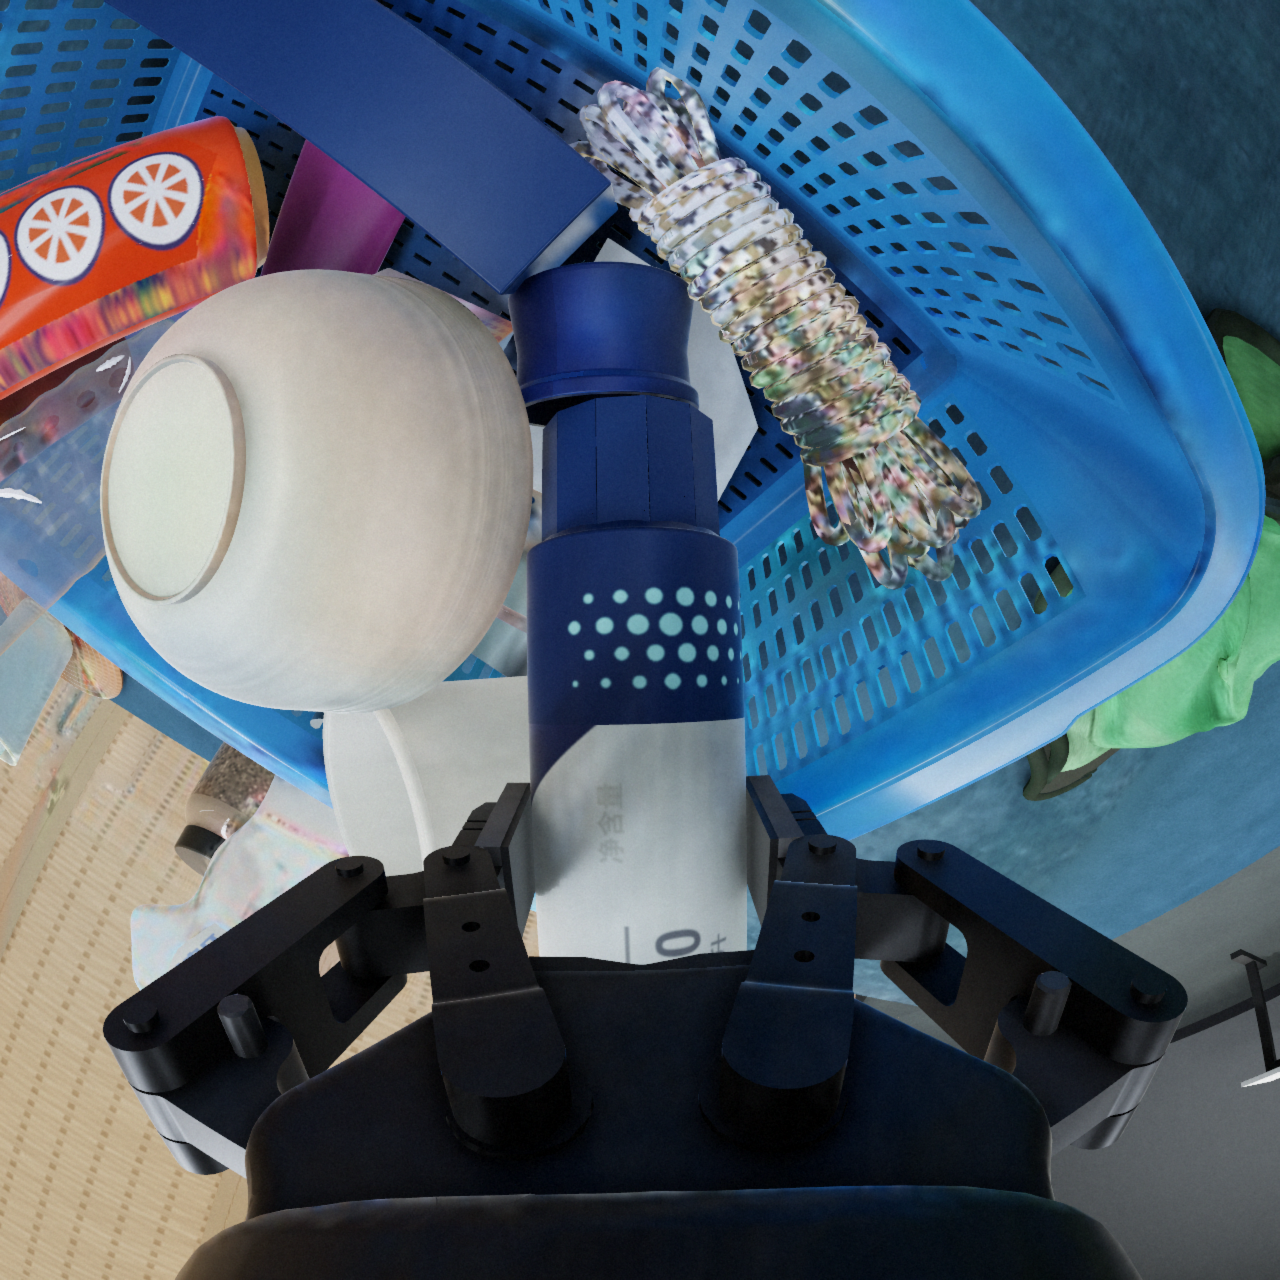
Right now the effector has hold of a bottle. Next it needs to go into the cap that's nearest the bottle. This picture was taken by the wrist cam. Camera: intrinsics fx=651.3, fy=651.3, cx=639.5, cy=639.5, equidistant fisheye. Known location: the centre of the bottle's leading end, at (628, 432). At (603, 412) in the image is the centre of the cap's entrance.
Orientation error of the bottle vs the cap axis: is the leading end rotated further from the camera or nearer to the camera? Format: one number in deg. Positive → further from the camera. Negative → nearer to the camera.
+14
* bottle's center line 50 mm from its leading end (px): (633, 636)
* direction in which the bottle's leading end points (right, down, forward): [-0.03, -1.00, 0.09]
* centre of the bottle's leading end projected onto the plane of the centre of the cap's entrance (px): (628, 408)
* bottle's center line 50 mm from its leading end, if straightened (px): (635, 635)
